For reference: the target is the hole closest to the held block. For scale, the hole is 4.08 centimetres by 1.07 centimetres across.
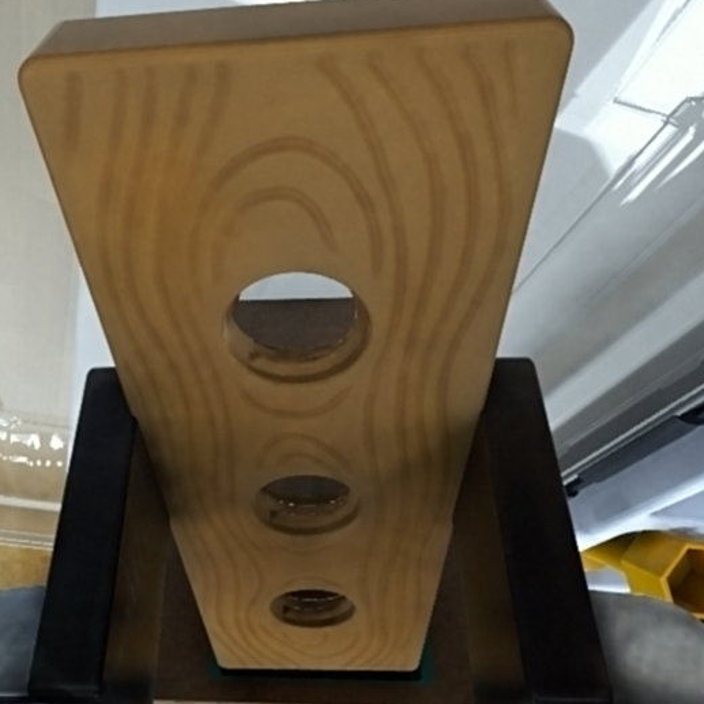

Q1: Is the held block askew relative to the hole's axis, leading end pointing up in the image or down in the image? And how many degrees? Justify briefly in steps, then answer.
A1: Leading end at [316, 647]
50 mm back along its center line: [309, 511]
If it were straight, that would be at [314, 574]
The difference has a component of 65.6 px up in the image
At about 6.8 px/mm, that's 65.6 / 6.8 = 9.6 mm
Its tail end leans asin(9.6 / 50) = 11° that way, so its leading end points down in the image
So: Down, 11 degrees

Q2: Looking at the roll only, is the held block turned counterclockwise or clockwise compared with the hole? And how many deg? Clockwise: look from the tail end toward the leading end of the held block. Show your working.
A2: Across its leading end, its midline runs from [221, 646] to [414, 648]
Matched to the hole, that would run from [221, 645] to [414, 649]
So it's rolled about 1° counterclockwise
So: Counterclockwise, 1 degree

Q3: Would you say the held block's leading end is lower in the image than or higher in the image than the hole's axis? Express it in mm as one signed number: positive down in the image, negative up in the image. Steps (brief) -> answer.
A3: Leading end at [316, 647], hole at [319, 650]
Gap along the axis ≈ 2.2 mm
Pushed straight in, it lands at [316, 649]
Its miss has a component of 1.2 px up in the image
Scale that way ≈ 5.12 px/mm
Offset = 1.2 / 5.12 = 0.2 mm
So: -0.2

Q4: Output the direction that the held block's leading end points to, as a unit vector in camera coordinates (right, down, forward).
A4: [0.09, 0.69, 0.72]
